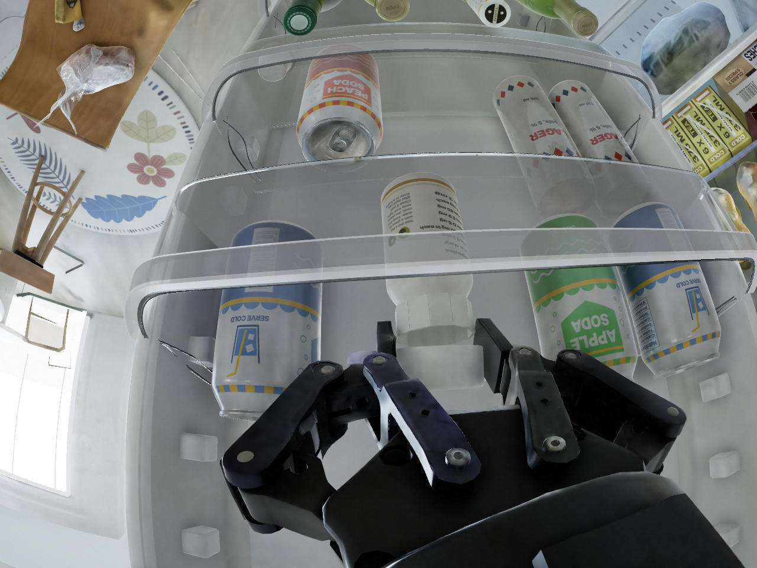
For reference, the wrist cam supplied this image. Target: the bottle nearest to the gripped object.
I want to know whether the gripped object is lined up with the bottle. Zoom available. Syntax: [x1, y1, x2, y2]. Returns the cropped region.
[350, 270, 500, 420]
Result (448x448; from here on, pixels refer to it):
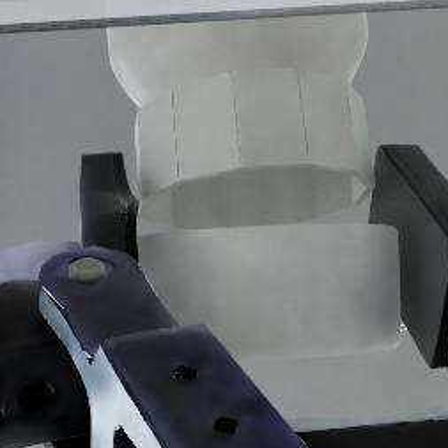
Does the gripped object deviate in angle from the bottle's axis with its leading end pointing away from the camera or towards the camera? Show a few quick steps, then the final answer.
If it were straight, the gripped object would be seen about 76° from end-on
It's seen about 86° from end-on
Its rear end leans 86 - 76 = 10° away from the camera, so its leading end points towards the camera
Answer: Towards
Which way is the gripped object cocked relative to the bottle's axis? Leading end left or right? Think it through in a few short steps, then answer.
Leading end at (257, 237)
10 mm back along its center line: (259, 300)
If it were straight, that would be at (263, 299)
The difference has a component of 3.3 px left
At about 6.42 px/mm, that's 3.3 / 6.42 = 0.5 mm
Its rear end leans asin(0.5 / 10) = 3° that way, so its leading end points right
Answer: Right
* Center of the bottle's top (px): (256, 203)
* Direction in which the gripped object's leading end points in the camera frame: [-0.01, -0.96, 0.27]
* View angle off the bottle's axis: 74°
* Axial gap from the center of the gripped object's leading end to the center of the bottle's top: 5.7 mm
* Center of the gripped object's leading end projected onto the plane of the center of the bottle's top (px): (254, 202)
